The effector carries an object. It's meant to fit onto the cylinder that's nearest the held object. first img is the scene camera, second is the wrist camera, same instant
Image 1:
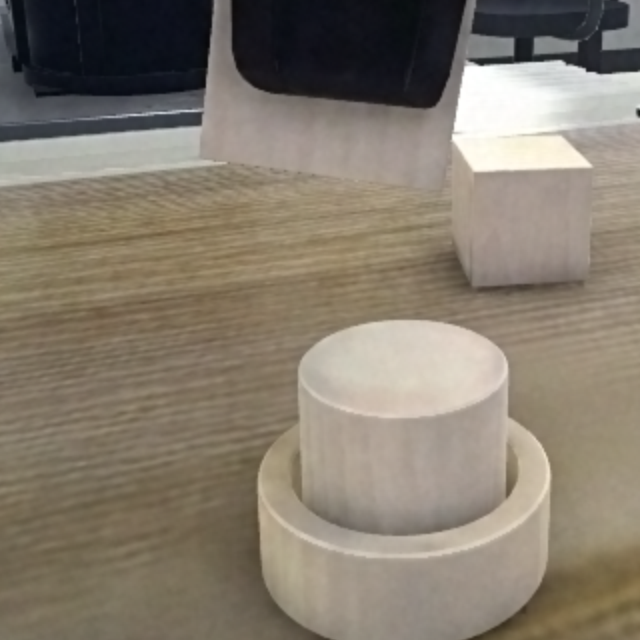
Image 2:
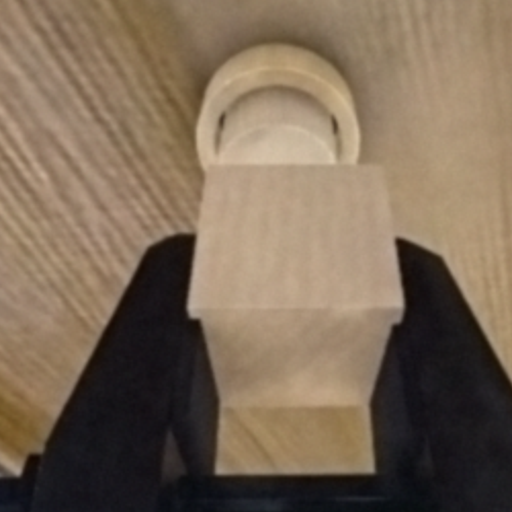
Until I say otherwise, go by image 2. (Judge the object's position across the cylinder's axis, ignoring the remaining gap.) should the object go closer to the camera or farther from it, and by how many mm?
farther from the camera, 9.9 mm

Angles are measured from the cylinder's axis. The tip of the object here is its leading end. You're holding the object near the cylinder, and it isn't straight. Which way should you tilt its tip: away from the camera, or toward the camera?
away

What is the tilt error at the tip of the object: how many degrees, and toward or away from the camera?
9° toward the camera

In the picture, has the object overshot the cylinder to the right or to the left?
It has overshot to the right.
